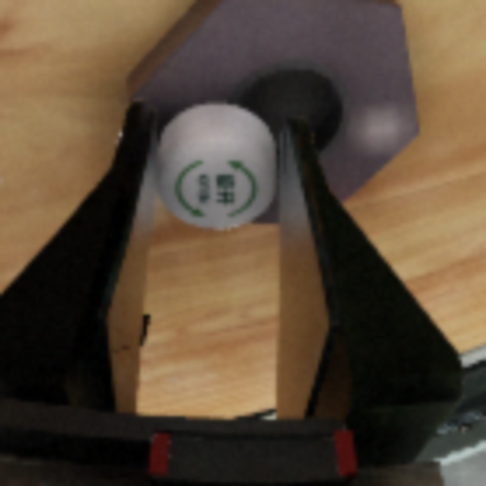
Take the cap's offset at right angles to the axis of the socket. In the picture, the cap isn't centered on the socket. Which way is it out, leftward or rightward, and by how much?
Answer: Leftward, 20 mm

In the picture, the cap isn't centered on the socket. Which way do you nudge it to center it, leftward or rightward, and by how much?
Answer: Rightward, 20 mm

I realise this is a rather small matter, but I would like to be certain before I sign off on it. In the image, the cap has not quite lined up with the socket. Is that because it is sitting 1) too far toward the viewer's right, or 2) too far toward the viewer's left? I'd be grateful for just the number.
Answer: 2

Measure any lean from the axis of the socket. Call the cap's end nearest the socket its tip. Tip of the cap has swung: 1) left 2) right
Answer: 2

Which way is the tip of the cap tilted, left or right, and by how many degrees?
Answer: Right, 10 degrees

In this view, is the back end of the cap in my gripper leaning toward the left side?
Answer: Yes
